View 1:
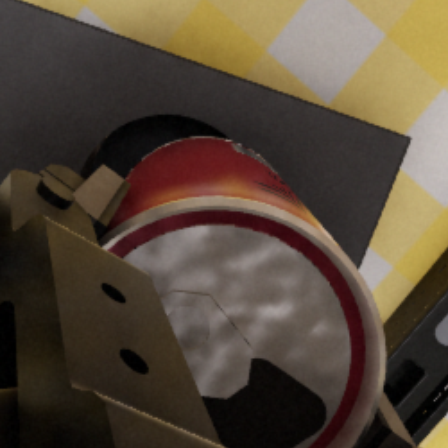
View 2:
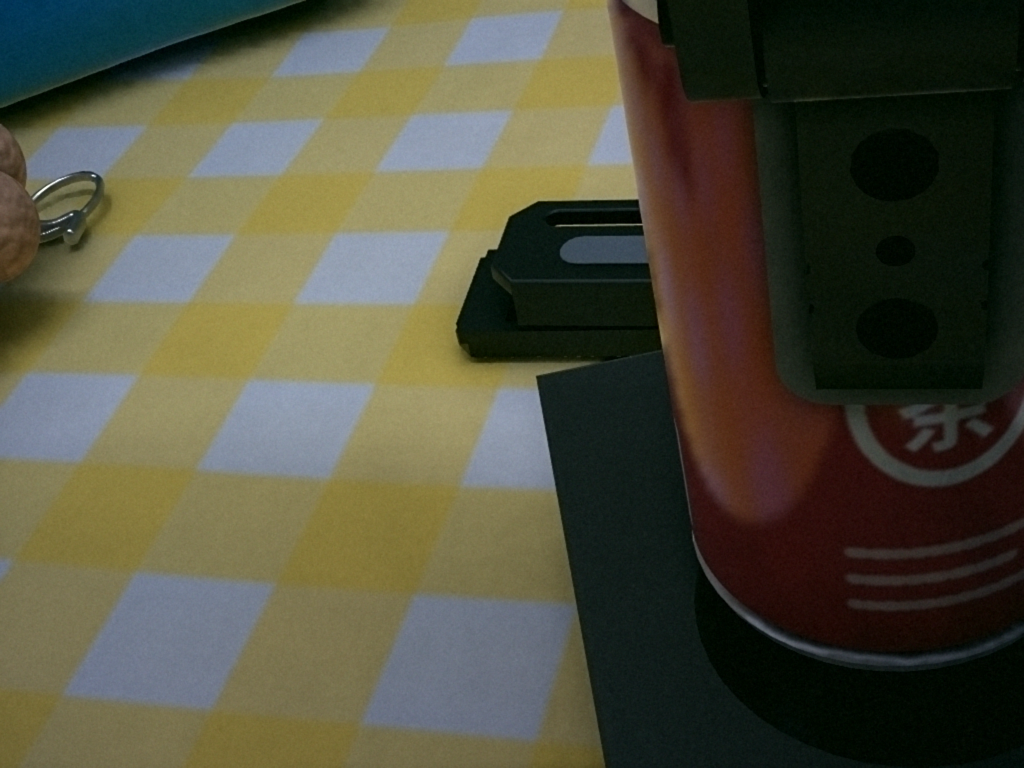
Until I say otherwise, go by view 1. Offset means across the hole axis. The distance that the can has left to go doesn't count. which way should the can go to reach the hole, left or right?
left
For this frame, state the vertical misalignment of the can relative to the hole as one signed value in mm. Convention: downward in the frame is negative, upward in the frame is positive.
-5.3 mm
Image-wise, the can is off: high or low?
Low
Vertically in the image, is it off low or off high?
Low
